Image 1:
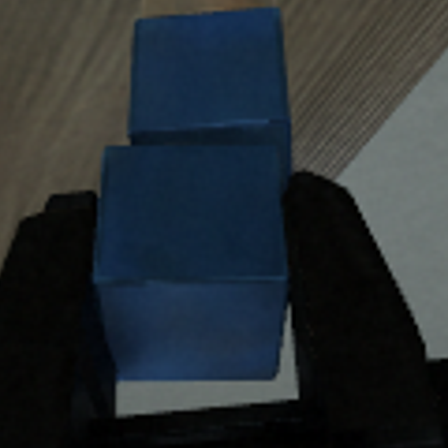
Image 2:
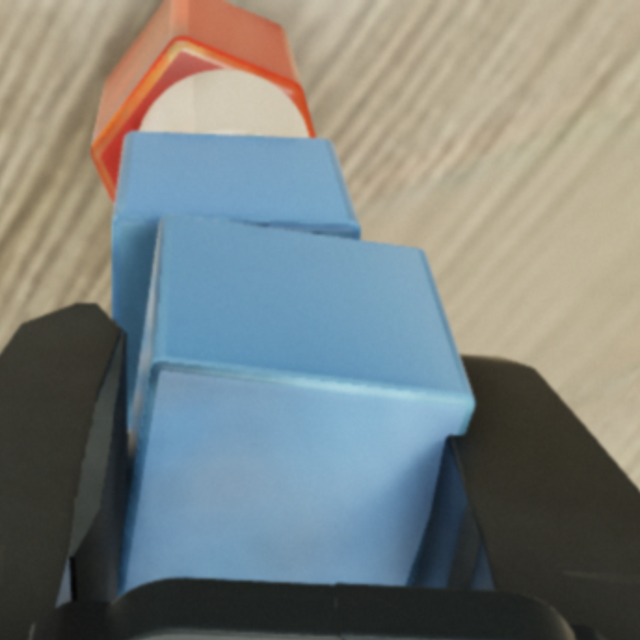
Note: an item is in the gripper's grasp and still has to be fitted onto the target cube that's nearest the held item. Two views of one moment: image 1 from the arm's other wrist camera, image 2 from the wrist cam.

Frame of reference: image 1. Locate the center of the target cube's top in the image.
[215, 180]

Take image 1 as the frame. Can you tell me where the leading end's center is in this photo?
[191, 201]

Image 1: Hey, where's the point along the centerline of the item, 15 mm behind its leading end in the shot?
[191, 267]

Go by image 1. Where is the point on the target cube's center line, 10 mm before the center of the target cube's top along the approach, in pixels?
[216, 224]

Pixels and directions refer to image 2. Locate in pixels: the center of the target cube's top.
[230, 333]

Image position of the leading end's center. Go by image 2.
[271, 343]

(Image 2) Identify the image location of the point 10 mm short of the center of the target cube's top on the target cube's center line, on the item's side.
[233, 376]

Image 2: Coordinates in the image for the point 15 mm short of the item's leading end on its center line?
[278, 420]

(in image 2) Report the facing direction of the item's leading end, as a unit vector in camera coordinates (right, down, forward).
[-0.01, -0.59, 0.81]

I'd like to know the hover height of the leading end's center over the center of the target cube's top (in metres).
0.004

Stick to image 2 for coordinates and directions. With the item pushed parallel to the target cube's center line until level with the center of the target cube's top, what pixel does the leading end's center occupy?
[269, 328]

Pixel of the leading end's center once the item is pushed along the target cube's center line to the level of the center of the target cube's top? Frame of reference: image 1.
[191, 185]

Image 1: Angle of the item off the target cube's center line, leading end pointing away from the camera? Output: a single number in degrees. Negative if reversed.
3.8

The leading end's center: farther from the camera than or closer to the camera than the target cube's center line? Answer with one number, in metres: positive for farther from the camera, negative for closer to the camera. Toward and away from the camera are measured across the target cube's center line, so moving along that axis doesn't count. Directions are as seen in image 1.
0.001

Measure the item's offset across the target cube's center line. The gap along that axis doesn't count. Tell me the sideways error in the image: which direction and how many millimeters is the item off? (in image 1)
Left, 4 mm

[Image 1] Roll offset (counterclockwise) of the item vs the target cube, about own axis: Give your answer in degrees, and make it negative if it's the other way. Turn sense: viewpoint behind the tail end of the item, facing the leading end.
-6.4

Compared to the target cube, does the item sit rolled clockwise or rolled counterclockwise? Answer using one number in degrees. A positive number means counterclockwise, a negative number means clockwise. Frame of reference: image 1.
-6.4

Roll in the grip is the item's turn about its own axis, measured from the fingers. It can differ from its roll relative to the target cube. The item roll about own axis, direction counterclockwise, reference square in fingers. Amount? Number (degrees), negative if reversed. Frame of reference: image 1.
-6.8
